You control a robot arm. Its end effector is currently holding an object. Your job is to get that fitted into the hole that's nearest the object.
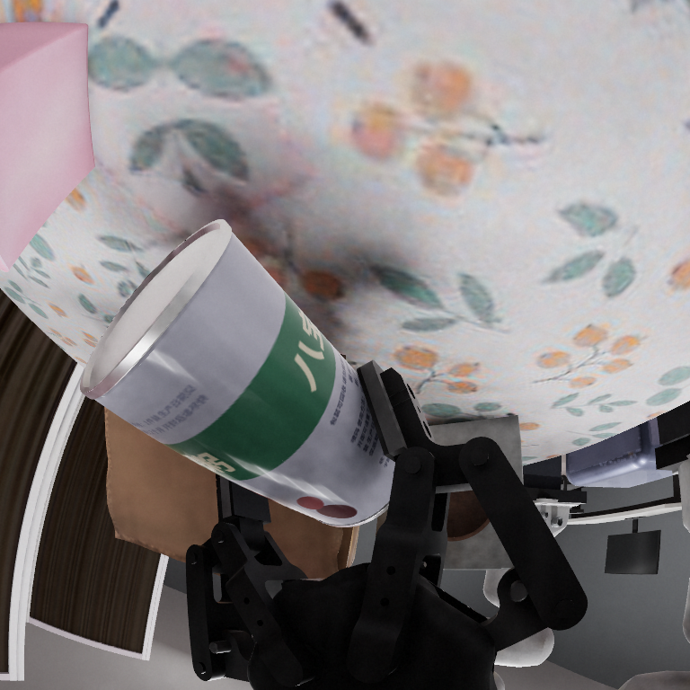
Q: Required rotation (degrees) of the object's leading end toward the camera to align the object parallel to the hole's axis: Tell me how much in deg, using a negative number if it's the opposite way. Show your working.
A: If it were straight, the object would be seen about 32° from end-on
It's seen about 37° from end-on
Its rear end leans 37 - 32 = 5° away from the camera, so its leading end points toward the camera
Final answer: -5
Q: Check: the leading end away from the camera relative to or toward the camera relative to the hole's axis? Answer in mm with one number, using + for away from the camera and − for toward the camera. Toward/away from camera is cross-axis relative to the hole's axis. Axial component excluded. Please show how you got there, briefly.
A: Leading end at [351, 463], hole at [453, 495]
Gap along the axis ≈ 133.6 mm
Pushed straight in, it lands at [428, 498]
Its miss has a component of 21.3 px away from the camera
Scale that way ≈ 1.16 px/mm
Offset = 21.3 / 1.16 = 18.4 mm
Final answer: +18.4
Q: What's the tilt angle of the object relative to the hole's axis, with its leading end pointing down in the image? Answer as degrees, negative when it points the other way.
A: +5
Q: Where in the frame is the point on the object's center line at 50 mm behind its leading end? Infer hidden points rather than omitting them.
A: [285, 416]
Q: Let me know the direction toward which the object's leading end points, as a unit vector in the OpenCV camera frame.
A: [0.51, 0.60, 0.62]
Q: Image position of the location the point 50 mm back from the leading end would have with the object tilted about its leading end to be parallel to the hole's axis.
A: [287, 430]
